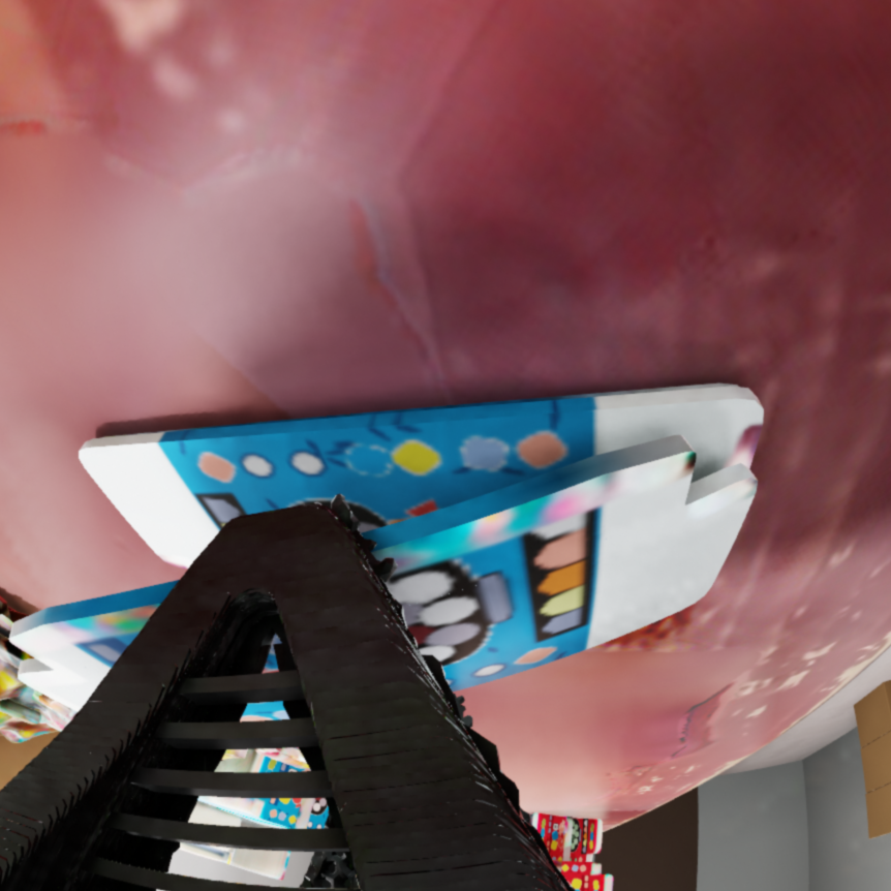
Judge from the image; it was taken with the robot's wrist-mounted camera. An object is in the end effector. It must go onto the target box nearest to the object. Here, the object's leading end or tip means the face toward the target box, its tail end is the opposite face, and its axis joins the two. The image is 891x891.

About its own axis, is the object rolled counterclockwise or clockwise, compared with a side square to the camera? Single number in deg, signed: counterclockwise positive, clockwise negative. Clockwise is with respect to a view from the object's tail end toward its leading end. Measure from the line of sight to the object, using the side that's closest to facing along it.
+15

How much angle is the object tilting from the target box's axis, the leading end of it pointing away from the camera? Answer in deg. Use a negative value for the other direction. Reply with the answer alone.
+3

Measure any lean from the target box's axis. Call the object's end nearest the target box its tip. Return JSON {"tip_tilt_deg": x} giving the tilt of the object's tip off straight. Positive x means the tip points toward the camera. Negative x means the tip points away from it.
{"tip_tilt_deg": -3}

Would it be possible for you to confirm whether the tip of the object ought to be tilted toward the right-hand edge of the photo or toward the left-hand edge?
It ought to be tilted toward the right-hand edge.

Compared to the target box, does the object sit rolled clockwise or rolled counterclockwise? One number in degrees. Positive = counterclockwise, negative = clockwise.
+1

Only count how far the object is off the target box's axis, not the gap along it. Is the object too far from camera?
No

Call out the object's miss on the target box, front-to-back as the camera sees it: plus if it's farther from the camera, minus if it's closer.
-5 mm
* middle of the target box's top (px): (385, 540)
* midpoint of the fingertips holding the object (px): (359, 623)
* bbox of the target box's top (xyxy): [83, 399, 763, 612]
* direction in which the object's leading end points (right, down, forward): [-0.14, -0.65, 0.75]
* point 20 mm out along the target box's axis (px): (365, 629)
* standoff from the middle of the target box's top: 25 mm
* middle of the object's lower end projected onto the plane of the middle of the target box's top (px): (385, 526)
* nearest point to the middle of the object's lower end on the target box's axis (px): (359, 654)
